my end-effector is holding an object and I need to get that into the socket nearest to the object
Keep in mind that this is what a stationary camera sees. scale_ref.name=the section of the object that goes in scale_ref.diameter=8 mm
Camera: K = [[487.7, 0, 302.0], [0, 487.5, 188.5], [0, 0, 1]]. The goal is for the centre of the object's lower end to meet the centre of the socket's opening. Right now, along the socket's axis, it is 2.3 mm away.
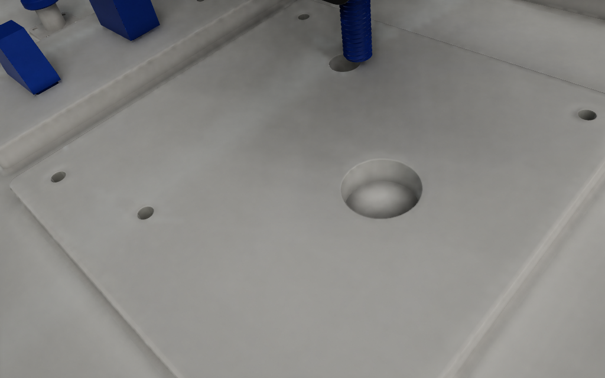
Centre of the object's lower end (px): x=357, y=54
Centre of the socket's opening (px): x=344, y=62
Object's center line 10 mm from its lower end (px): x=355, y=21
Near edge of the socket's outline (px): x=345, y=71
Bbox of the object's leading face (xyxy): [343, 46, 372, 62]
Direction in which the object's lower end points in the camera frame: [0.13, 0.68, 0.72]
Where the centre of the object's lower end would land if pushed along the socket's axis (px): x=358, y=61
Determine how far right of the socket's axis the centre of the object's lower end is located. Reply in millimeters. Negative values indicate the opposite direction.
3.8
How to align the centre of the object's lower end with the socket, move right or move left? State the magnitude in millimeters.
3.8 mm left
